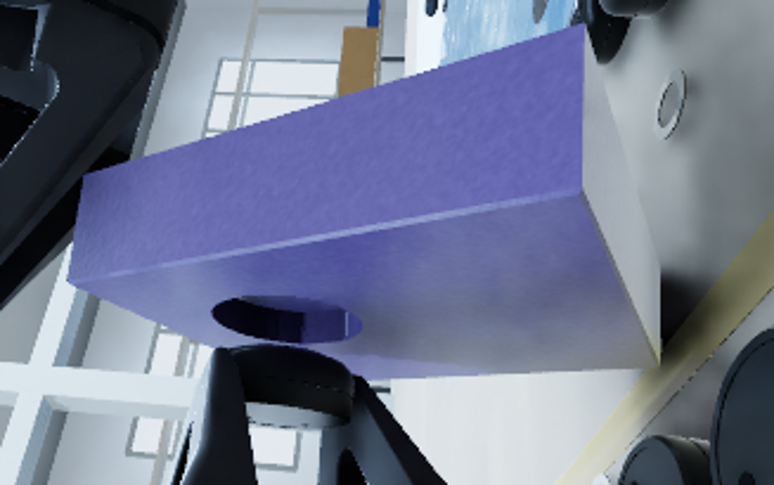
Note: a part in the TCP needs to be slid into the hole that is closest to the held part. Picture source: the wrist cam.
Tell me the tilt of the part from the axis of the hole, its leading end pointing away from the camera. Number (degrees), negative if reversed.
-1

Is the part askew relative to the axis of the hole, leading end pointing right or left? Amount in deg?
Right, 1°

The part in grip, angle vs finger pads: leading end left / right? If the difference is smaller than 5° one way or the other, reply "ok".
ok

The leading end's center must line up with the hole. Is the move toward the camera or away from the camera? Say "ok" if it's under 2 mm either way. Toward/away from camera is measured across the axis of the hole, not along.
ok

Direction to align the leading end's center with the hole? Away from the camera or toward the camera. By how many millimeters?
Toward, 0.3 mm
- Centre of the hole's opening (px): (287, 322)
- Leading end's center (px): (283, 356)
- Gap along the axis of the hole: 7.1 mm
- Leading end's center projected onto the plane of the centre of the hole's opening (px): (286, 322)
